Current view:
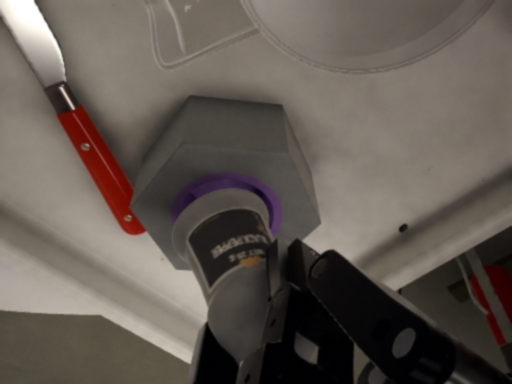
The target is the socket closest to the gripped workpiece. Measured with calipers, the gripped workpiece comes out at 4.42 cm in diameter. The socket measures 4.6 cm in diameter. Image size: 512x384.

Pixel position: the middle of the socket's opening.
(227, 216)
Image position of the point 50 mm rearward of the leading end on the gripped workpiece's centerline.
(261, 315)
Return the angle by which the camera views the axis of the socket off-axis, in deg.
41°
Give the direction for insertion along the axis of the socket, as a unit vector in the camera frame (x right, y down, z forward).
[-0.03, -0.62, 0.78]
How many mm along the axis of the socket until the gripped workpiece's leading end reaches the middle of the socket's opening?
20 mm
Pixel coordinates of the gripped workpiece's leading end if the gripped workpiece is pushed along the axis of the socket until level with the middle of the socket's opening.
(221, 198)
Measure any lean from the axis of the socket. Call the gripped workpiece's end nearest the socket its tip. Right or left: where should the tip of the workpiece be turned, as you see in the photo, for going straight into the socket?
right
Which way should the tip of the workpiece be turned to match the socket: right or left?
Right
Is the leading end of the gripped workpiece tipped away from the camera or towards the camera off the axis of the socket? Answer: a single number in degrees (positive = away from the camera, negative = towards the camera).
-1
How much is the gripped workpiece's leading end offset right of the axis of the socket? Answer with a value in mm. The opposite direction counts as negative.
-3
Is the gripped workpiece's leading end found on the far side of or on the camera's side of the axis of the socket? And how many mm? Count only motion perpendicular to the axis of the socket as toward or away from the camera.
camera's side, 12 mm
